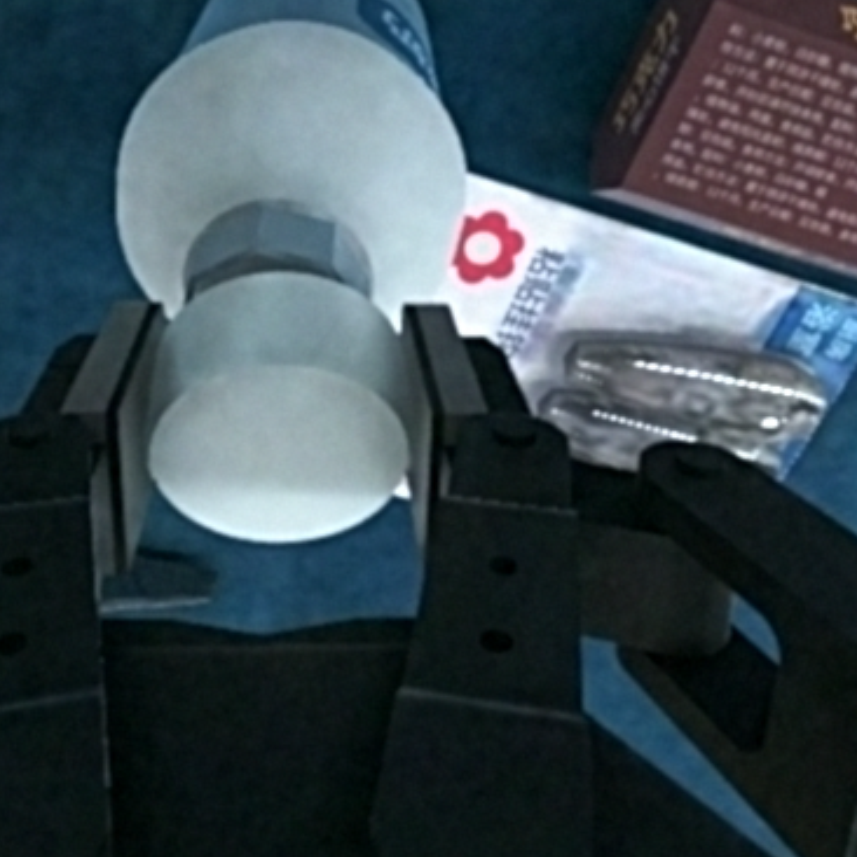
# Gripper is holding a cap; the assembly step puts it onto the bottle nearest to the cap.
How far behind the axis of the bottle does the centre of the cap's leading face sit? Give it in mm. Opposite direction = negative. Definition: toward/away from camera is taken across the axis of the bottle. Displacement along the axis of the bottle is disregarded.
-1
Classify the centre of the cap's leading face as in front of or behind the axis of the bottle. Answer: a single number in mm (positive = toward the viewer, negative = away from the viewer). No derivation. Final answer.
1
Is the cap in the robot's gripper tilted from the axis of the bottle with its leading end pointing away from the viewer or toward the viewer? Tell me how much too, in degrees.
8° toward
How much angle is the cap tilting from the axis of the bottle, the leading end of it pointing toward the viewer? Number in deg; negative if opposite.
8
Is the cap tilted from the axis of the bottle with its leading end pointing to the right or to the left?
Left
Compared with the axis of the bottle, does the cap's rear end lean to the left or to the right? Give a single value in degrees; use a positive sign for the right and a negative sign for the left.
5
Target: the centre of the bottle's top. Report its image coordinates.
x=270, y=332
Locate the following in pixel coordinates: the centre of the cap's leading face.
x=281, y=369
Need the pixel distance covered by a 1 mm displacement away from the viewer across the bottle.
5.5
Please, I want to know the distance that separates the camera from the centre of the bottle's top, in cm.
16.2 cm
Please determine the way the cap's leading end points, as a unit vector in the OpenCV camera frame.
[-0.04, -0.60, 0.80]
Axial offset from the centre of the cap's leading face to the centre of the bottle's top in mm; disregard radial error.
10 mm
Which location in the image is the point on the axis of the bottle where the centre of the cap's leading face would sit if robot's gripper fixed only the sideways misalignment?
x=264, y=370
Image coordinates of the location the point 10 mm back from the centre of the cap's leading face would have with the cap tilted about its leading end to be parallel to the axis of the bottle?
x=276, y=411
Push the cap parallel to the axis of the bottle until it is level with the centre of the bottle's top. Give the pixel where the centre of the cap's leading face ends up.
x=286, y=331
